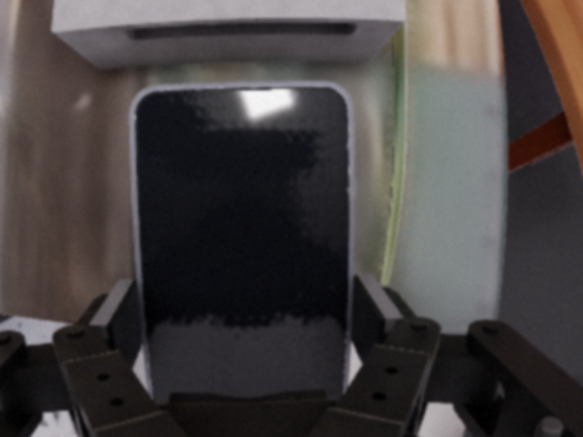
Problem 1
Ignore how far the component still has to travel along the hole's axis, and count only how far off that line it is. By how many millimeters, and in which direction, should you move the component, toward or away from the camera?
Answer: 6.1 mm toward the camera
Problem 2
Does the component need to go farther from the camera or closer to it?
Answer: Closer to the camera, by 6.1 mm.
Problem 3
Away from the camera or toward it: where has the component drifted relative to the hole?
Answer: Away from it
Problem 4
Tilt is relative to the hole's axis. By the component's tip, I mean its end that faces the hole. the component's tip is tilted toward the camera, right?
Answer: yes
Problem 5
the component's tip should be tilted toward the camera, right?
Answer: no
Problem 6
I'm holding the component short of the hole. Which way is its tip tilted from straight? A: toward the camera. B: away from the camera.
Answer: A
